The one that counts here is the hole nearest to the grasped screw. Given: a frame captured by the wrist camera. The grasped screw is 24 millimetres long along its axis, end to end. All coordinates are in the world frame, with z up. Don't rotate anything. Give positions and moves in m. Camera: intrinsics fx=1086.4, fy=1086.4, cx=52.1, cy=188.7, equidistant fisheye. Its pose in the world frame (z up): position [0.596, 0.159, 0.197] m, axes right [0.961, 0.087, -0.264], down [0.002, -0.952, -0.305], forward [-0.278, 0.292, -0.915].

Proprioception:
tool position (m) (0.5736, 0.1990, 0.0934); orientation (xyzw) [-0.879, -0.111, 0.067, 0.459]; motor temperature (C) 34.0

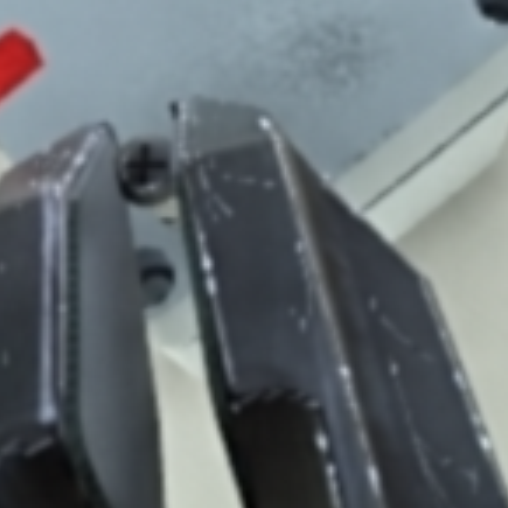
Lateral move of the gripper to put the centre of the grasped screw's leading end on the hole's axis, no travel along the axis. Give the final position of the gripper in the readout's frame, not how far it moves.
(0.5665, 0.1952, 0.0934)
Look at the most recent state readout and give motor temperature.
34.0 C
